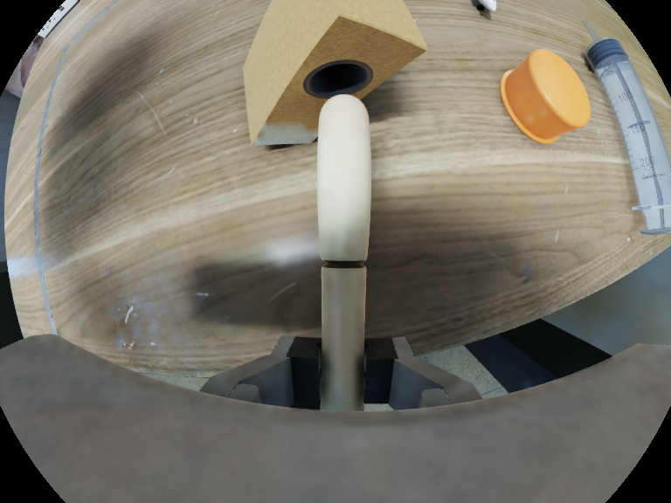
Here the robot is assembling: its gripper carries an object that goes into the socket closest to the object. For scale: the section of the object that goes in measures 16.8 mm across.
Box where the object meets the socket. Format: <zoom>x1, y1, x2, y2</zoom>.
<zoom>190, 0, 440, 250</zoom>
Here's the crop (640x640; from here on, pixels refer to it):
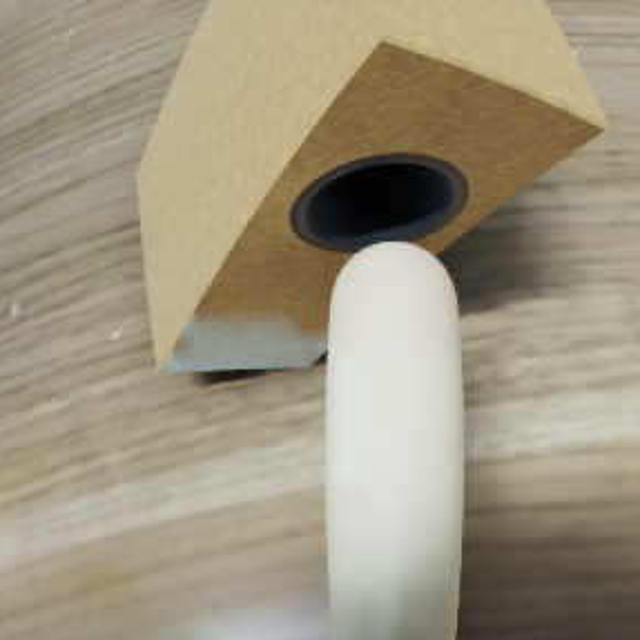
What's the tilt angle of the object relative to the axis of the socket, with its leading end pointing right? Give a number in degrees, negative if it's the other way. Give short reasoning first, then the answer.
Leading end at (393, 252)
30 mm back along its center line: (394, 461)
If it were straight, that would be at (443, 460)
The difference has a component of 46.8 px left
At about 8.17 px/mm, that's 46.8 / 8.17 = 5.7 mm
Its rear end leans asin(5.7 / 30) = 11° that way, so its leading end points right
Final answer: 11
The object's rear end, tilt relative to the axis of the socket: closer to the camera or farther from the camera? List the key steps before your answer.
If it were straight, the object would be seen about 61° from end-on
It's seen about 56° from end-on
Its rear end leans 61 - 56 = 5° closer to the camera, so its leading end points farther from the camera
Final answer: closer
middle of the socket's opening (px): (380, 207)
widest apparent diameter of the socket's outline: 153 px
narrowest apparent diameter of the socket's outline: 79 px
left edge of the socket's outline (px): (306, 226)
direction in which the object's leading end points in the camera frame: [0.01, -1.00, -0.01]
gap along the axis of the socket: 7.6 mm
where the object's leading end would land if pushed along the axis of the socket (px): (382, 208)
